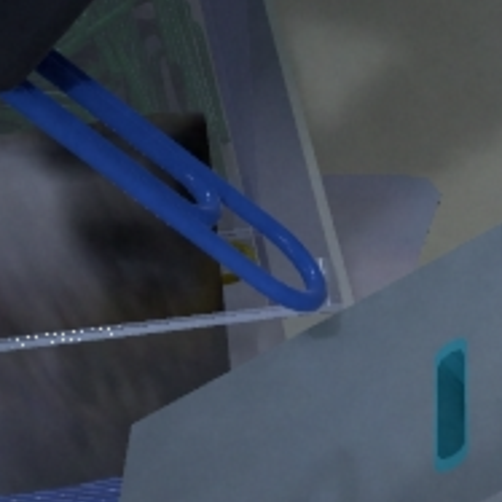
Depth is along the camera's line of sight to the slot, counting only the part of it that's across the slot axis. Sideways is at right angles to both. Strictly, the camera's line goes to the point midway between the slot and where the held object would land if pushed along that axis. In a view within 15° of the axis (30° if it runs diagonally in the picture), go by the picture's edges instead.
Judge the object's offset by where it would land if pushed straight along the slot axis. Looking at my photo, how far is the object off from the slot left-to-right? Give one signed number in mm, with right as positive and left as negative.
-1.7 mm

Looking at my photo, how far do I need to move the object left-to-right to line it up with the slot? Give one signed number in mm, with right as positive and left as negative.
+1.7 mm

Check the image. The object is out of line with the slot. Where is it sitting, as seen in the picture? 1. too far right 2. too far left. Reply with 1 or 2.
2

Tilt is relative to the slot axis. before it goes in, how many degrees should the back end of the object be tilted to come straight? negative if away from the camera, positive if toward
+12°

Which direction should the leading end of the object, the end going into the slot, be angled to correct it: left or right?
left

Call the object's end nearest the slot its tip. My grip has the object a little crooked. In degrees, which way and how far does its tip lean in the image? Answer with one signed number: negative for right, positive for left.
-10°

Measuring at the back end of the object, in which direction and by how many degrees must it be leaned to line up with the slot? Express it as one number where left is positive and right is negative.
-10°

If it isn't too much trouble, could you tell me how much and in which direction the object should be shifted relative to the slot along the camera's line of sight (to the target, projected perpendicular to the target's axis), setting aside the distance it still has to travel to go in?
8.4 mm toward the camera
